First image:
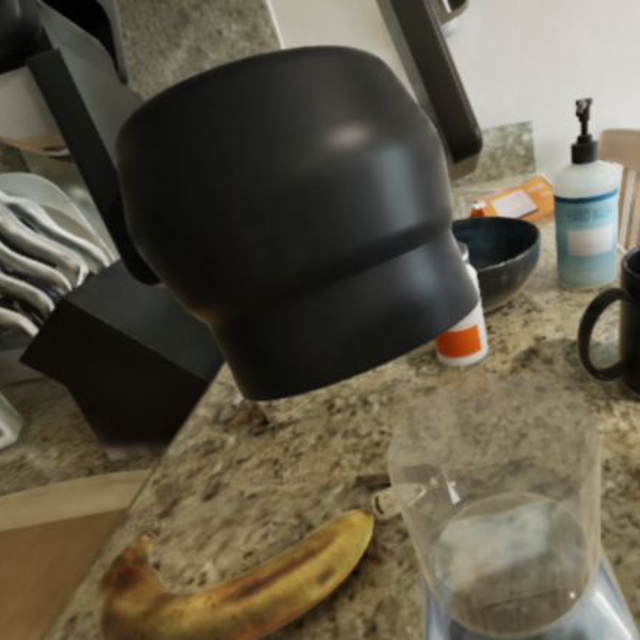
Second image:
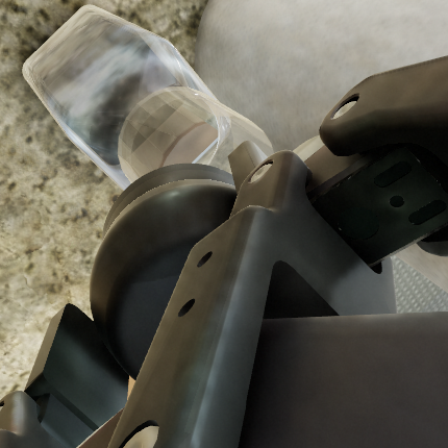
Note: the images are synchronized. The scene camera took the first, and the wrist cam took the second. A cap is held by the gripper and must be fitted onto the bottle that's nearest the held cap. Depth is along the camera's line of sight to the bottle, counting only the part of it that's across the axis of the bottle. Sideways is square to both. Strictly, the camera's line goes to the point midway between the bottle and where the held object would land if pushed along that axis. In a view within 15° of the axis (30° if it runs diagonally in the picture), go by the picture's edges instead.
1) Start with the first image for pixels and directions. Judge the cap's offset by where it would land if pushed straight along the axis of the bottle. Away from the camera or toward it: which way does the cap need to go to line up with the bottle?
toward
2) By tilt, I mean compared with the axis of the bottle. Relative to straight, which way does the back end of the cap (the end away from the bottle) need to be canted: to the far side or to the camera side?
Camera side
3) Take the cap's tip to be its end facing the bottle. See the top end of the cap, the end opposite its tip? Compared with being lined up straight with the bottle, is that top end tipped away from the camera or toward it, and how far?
Away from the camera, 15 degrees.
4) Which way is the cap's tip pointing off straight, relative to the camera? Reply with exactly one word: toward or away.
toward
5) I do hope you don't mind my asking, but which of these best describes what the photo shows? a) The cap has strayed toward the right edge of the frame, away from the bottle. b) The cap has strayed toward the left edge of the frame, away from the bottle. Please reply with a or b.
b
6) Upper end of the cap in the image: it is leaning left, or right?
left
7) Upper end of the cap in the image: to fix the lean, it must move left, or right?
right
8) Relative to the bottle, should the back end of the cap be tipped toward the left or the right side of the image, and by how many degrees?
Toward the right side, 8 degrees
